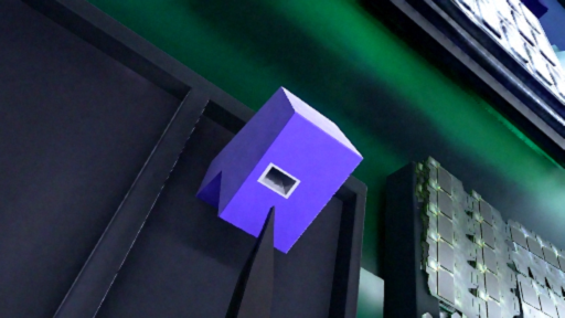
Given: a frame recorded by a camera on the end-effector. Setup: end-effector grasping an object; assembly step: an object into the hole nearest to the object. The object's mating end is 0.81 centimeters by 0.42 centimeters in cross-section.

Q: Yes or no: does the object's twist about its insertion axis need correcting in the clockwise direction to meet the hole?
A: No

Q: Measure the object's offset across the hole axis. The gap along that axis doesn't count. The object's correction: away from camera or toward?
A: Toward the camera.

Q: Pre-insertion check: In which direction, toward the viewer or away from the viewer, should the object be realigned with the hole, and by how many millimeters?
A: Toward the viewer, 2 mm

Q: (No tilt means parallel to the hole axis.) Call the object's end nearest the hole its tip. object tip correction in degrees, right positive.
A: -12.7

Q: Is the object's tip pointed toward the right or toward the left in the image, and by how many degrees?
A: Toward the right, 12.7°

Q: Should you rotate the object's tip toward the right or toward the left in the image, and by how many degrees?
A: Toward the left, 12.7°

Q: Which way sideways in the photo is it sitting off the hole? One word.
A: left
